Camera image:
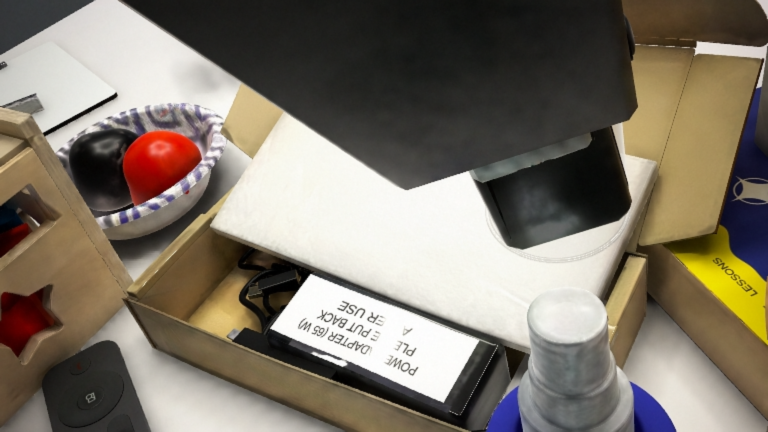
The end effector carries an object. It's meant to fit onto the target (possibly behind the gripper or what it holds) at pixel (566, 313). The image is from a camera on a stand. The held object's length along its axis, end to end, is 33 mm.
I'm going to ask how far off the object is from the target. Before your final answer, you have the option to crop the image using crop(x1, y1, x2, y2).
crop(460, 160, 730, 430)
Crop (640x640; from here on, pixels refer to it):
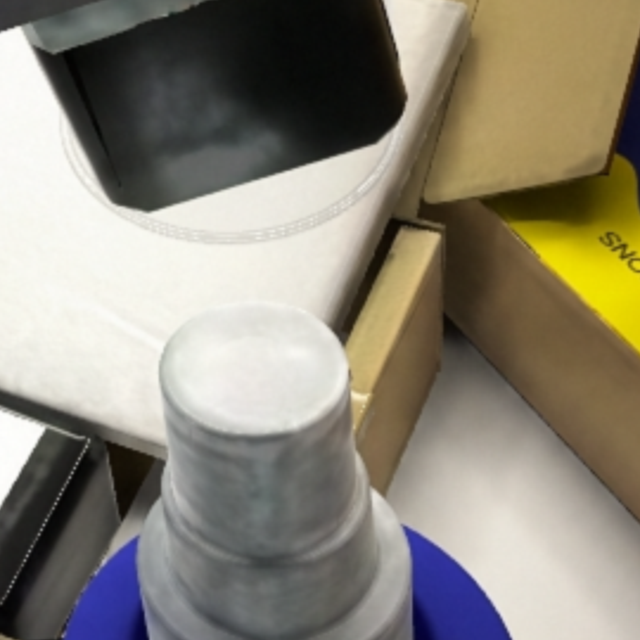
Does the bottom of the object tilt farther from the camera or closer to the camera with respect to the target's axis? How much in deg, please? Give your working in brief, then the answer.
Bottom at [227, 115]
10 mm back along its center line: [224, 29]
If it were straight, that would be at [219, 20]
The difference has a component of 8.5 px closer to the camera
At about 7.93 px/mm, that's 8.5 / 7.93 = 1.1 mm
Its back end leans asin(1.1 / 10) = 6° that way, so its bottom points farther from the camera
Final answer: farther, 6 degrees
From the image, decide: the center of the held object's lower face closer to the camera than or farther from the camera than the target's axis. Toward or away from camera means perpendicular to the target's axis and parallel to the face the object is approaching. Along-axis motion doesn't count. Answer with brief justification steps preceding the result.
Bottom at [227, 115], target at [251, 365]
Gap along the axis ≈ 32.9 mm
Pushed straight on, it lands at [251, 378]
Its miss has a component of 13.4 px closer to the camera
Scale that way ≈ 8.13 px/mm
Offset = 13.4 / 8.13 = 1.6 mm
Final answer: closer
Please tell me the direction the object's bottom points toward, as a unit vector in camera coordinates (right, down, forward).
[0.19, 0.67, 0.72]
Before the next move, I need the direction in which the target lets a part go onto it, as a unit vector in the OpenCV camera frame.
[0.21, 0.74, 0.63]
